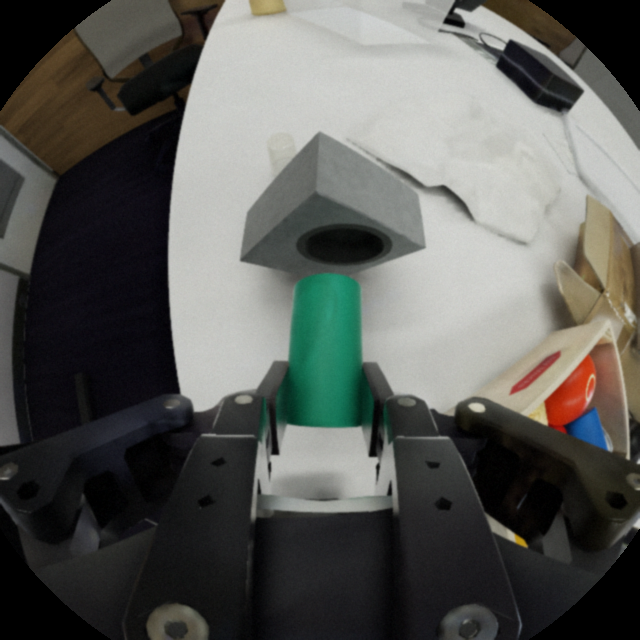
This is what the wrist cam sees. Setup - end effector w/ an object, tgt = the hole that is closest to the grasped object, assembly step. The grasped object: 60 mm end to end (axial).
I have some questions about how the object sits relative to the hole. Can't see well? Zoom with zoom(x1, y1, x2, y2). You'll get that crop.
zoom(130, 170, 450, 490)
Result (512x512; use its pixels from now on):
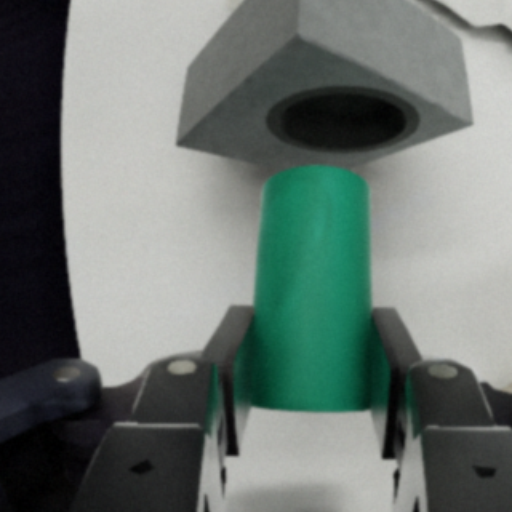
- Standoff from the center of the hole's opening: 18.5 mm
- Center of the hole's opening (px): (342, 124)
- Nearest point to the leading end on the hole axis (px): (342, 185)
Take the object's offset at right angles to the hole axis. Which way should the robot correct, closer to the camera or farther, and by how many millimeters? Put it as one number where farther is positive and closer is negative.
-5.5 mm
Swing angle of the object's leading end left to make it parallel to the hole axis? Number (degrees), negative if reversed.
-0.4
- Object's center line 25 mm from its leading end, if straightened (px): (314, 278)
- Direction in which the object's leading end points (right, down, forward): [0.03, -0.94, 0.35]
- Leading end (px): (316, 190)
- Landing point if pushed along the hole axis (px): (317, 132)
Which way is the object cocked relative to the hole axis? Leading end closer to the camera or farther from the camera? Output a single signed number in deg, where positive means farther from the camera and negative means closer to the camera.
+10.4
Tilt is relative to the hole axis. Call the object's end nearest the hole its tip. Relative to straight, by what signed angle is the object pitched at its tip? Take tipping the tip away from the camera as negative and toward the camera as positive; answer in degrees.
-10.4°
